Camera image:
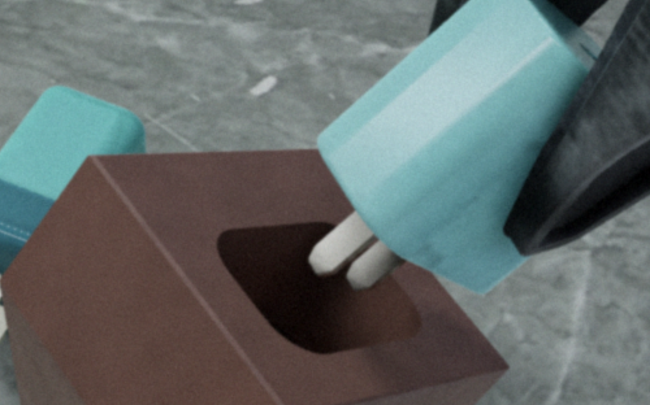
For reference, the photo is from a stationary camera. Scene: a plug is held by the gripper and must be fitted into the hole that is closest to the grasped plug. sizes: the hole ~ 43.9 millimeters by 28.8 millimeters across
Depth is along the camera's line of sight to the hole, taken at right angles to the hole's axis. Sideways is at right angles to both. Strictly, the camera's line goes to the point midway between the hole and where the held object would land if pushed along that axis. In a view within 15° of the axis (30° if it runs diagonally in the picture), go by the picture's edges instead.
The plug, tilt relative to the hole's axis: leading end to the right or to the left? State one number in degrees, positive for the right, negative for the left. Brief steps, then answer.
Leading end at [332, 277]
50 mm back along its center line: [554, 87]
If it were straight, that would be at [513, 65]
The difference has a component of 46.8 px to the right
At about 6.19 px/mm, that's 46.8 / 6.19 = 7.6 mm
Its tail end leans asin(7.6 / 50) = 9° that way, so its leading end points to the left
=> -9
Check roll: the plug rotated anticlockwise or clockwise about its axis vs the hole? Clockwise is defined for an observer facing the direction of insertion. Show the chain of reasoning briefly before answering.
Across its leading end, its midline runs from [326, 266] to [340, 288]
Matched to the hole, that would run from [324, 265] to [341, 289]
So it's rolled about 11° clockwise
=> Clockwise
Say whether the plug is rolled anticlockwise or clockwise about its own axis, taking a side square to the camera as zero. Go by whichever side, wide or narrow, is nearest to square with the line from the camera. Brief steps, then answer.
Across its leading end, its midline runs from [326, 266] to [340, 288]
Square to the camera, that would run from [322, 265] to [342, 289]
So it's rolled about 30° clockwise
=> Clockwise
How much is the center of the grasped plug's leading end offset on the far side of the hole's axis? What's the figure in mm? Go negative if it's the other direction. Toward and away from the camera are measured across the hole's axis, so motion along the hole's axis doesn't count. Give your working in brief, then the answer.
Leading end at [332, 277], hole at [322, 284]
Gap along the axis ≈ 4.1 mm
Pushed straight in, it lands at [319, 293]
Its miss has a component of 8.8 px nearer to the camera
Scale that way ≈ 2.69 px/mm
Offset = 8.8 / 2.69 = 3.3 mm
=> -3.3
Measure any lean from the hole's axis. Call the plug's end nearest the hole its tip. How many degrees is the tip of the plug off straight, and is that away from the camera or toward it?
11°, toward the camera
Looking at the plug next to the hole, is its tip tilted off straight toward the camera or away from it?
Its tip is tilted off toward the camera.
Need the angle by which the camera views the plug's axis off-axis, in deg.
74
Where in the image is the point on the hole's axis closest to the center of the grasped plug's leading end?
[336, 268]
